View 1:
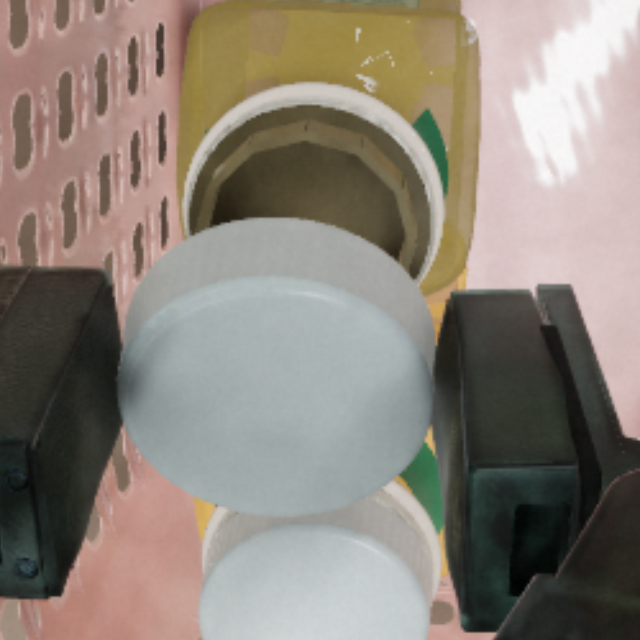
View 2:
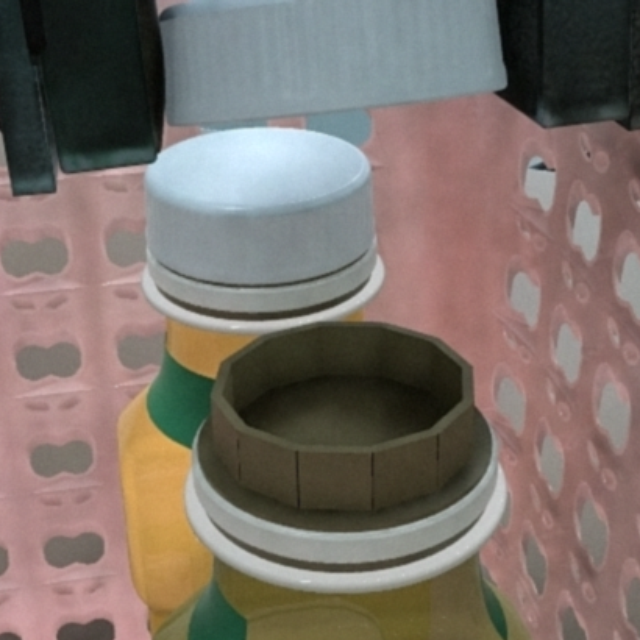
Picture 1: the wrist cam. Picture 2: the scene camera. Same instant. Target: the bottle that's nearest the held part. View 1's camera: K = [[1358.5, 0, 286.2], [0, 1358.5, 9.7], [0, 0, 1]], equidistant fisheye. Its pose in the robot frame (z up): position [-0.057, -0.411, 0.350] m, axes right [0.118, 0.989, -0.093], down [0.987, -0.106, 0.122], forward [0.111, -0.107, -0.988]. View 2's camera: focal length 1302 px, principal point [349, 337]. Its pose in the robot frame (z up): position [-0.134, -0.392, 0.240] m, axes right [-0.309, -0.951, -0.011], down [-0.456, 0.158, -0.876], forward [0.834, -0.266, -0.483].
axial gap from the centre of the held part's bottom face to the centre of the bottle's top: 34 mm
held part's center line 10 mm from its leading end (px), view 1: [275, 395]
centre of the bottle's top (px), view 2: [344, 379]

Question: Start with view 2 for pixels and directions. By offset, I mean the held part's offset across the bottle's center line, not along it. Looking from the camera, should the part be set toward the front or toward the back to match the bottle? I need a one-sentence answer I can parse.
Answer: It should be set toward the front.
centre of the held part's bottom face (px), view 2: [337, 106]
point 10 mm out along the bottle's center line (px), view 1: [298, 260]
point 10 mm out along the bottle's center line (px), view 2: [342, 308]
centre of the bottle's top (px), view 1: [304, 240]
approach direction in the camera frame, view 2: [0.01, 0.88, 0.48]
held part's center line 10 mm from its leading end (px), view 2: [327, 17]

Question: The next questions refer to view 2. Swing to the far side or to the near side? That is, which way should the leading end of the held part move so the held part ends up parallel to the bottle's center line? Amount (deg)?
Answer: far side, 17 deg

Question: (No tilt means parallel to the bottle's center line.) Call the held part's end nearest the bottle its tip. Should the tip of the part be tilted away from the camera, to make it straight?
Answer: Yes

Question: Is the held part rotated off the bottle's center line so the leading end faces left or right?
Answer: right

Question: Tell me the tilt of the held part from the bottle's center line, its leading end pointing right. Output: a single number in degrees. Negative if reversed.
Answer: 6
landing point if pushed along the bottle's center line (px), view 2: [341, 366]
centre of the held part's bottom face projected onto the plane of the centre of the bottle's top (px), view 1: [302, 262]
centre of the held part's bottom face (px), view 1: [279, 344]
